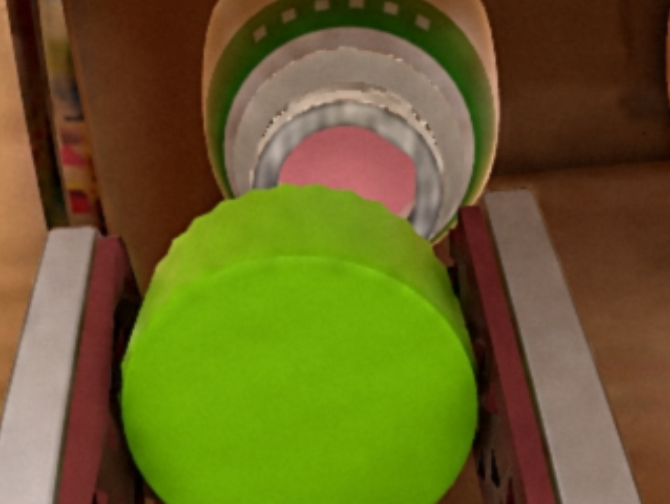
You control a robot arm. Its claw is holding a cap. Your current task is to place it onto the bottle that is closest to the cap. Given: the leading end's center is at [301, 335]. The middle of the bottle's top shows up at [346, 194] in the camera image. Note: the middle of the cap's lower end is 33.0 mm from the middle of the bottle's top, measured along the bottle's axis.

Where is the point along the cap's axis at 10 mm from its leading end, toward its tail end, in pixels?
[300, 386]

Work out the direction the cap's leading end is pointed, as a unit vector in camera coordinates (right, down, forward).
[-0.01, -0.29, 0.96]

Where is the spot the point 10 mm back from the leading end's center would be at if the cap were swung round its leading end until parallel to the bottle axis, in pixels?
[293, 386]

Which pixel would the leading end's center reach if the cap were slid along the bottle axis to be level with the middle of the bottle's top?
[316, 224]

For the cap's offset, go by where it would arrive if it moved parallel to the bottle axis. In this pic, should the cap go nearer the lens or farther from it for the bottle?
Nearer

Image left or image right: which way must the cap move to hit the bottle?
Image right

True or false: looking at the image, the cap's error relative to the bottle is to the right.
False

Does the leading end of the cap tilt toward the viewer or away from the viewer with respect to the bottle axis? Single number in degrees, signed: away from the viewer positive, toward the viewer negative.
1
